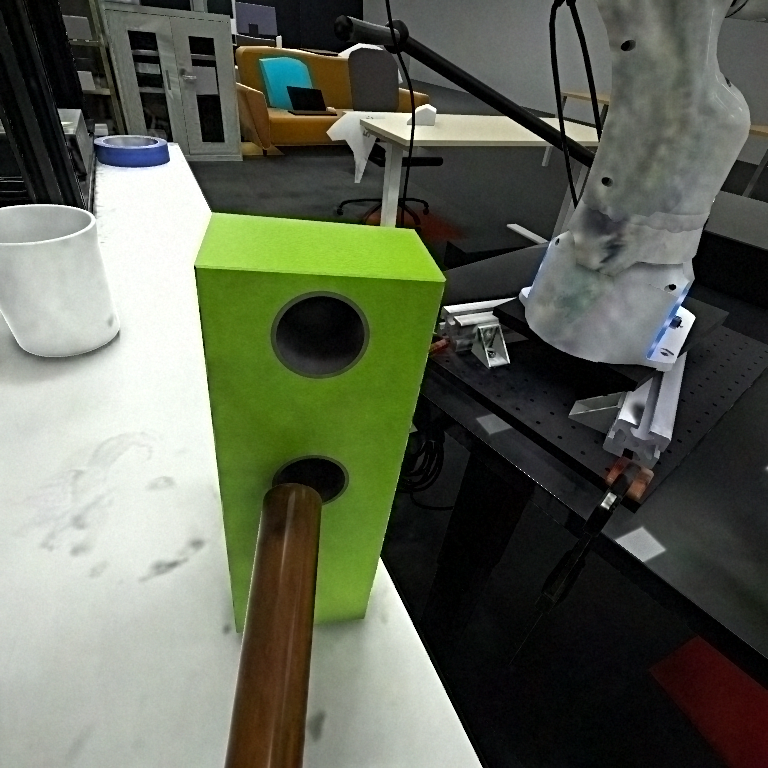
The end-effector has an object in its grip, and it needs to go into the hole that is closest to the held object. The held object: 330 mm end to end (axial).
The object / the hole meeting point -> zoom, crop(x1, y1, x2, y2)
crop(130, 370, 470, 710)
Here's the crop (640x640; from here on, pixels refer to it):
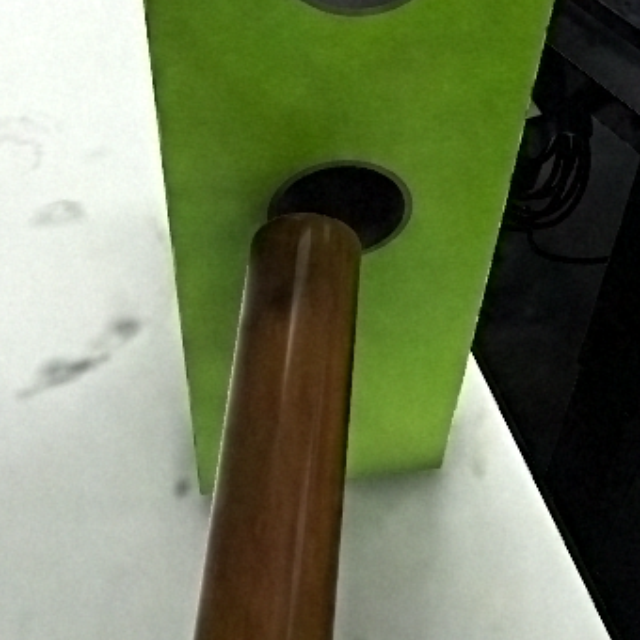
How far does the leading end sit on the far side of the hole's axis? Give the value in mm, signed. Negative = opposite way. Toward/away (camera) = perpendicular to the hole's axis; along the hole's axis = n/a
-1
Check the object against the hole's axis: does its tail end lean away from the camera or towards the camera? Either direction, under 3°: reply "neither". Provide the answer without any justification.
Away
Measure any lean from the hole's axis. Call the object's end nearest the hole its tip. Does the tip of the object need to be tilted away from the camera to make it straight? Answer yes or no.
yes
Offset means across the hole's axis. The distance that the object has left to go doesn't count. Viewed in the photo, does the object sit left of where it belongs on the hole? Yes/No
Yes
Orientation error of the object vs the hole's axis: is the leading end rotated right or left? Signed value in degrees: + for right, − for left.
7
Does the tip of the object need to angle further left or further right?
Further left
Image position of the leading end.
(308, 233)
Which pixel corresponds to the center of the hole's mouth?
(341, 212)
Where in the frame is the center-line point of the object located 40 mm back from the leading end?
(274, 540)
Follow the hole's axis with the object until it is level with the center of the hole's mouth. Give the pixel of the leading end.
(307, 210)
